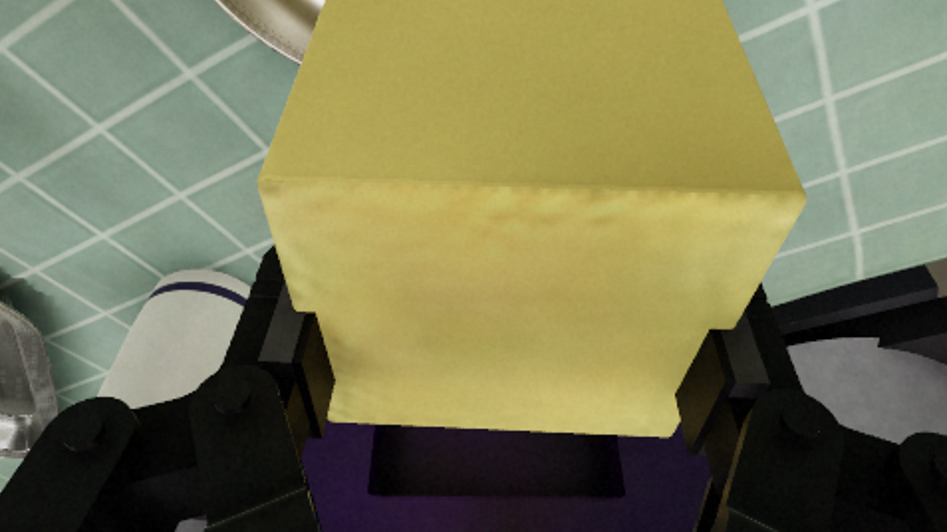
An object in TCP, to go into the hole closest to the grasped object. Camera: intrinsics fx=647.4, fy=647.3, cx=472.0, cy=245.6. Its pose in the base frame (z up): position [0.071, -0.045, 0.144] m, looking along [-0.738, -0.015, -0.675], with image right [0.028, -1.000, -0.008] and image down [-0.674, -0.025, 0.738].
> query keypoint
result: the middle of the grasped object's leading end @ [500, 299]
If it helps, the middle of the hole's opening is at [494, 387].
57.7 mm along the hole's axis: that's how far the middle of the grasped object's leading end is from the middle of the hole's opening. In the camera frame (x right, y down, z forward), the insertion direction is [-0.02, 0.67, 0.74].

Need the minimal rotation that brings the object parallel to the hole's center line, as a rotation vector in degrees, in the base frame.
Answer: [0, 1, 1]
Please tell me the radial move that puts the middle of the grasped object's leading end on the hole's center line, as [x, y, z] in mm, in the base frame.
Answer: [0.0, -0.9, -9.4]
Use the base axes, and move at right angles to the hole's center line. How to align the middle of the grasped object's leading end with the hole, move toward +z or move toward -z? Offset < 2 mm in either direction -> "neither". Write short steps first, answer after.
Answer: Move to the right ≈ 0.2 mm, along [0.01, -1.00, 0.08]
Move away from the viewer ≈ 9.4 mm, along [0.00, -0.08, -1.00]
z: 0.2 × 0.08 + 9.4 × -1.0 = -9.4 mm
=> -z
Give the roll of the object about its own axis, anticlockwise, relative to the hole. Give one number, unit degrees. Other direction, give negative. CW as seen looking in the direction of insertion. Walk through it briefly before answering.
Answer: Across its leading end, its midline runs from [352, 293] to [649, 306]
Matched to the hole, that would run from [351, 297] to [648, 302]
So it's rolled about 2° clockwise
=> -2
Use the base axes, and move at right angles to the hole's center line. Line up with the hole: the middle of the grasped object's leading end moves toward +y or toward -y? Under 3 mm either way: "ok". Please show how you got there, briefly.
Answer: Move to the right ≈ 0.2 mm, along [0.01, -1.00, 0.08]
Move away from the viewer ≈ 9.4 mm, along [0.00, -0.08, -1.00]
y: 0.2 × -1.0 + 9.4 × -0.08 = -1.0 mm
=> ok
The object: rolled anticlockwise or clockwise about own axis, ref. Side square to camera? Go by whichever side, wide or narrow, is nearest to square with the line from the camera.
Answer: anticlockwise
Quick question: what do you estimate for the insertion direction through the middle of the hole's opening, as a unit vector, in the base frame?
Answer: [-1.00, -0.01, 0.00]
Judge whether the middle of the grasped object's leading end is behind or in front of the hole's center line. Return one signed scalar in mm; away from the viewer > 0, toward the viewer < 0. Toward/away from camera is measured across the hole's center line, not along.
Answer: -9.4
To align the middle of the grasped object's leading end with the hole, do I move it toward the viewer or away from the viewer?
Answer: away
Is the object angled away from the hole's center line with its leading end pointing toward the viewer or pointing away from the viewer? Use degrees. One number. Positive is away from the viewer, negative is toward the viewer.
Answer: 1
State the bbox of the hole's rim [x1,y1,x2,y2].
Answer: [367, 300, 626, 497]
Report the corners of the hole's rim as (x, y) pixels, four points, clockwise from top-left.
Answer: [389, 300], [595, 302], [626, 497], [367, 495]
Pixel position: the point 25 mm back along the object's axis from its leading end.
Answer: [507, 230]
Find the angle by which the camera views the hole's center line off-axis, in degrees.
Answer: 30
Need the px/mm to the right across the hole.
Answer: 3.2
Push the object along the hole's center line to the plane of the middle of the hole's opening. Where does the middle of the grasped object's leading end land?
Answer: [491, 414]
